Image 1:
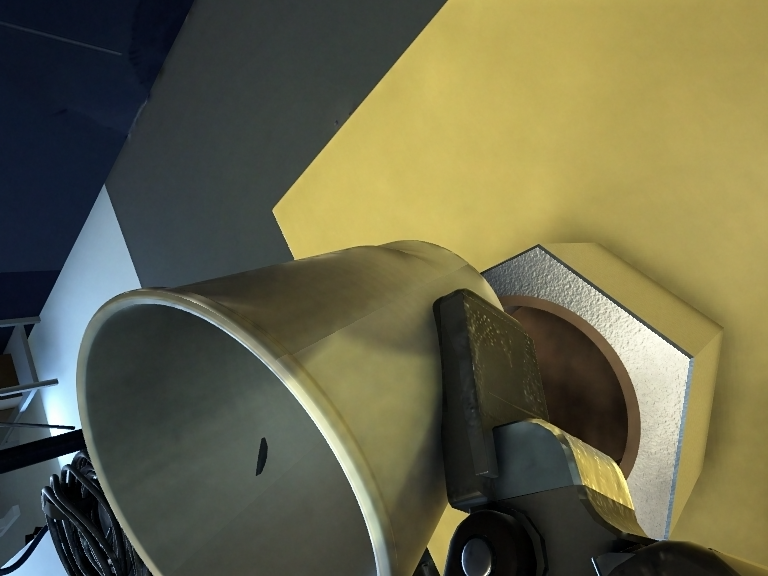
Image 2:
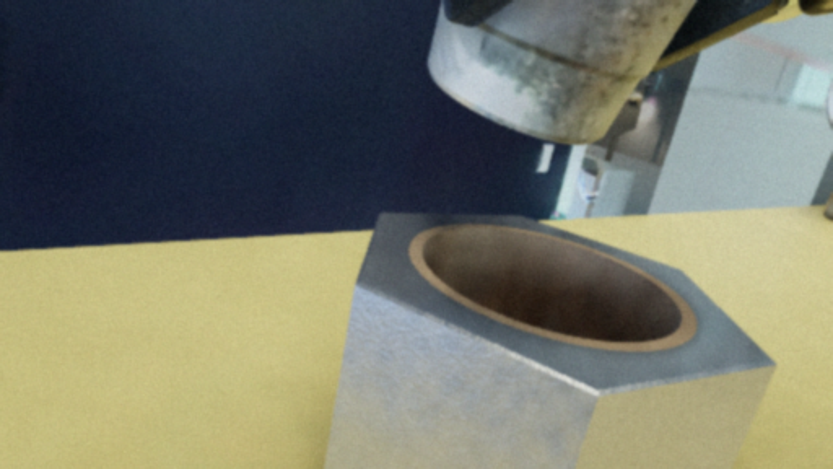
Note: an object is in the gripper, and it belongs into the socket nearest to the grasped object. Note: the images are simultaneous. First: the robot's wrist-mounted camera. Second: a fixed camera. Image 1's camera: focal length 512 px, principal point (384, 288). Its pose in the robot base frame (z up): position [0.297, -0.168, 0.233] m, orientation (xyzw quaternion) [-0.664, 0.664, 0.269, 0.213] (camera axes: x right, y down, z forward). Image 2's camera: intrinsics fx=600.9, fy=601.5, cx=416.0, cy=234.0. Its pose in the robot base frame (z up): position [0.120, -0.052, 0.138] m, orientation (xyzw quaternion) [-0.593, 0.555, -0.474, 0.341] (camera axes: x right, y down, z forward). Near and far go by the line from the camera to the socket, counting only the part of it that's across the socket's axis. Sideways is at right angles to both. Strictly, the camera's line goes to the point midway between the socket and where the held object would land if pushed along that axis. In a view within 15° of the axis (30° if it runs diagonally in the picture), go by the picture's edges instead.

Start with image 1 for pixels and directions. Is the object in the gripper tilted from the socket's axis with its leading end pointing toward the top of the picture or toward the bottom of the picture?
up

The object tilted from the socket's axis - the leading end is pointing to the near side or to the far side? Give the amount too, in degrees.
far side, 1°

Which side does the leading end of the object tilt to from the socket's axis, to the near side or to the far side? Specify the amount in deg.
far side, 1°

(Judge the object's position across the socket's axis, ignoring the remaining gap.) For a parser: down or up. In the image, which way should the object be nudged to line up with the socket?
down

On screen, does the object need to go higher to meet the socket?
No
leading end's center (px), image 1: (423, 329)
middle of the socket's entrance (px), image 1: (522, 405)
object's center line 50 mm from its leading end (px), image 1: (299, 427)
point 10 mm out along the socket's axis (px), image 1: (507, 414)
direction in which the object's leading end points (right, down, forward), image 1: [0.52, -0.29, 0.81]
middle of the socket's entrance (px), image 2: (547, 274)
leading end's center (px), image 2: (513, 101)
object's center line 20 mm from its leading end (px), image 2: (546, 24)
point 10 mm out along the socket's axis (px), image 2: (558, 235)
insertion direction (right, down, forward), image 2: [-0.18, 0.93, 0.32]
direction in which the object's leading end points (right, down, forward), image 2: [-0.32, 0.81, 0.50]
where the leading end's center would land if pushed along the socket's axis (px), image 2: (483, 229)
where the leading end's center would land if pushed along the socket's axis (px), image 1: (489, 314)

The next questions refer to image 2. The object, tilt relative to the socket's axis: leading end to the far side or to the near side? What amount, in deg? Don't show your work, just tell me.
far side, 10°

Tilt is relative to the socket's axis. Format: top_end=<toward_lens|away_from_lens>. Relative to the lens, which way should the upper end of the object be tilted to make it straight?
top_end=away_from_lens
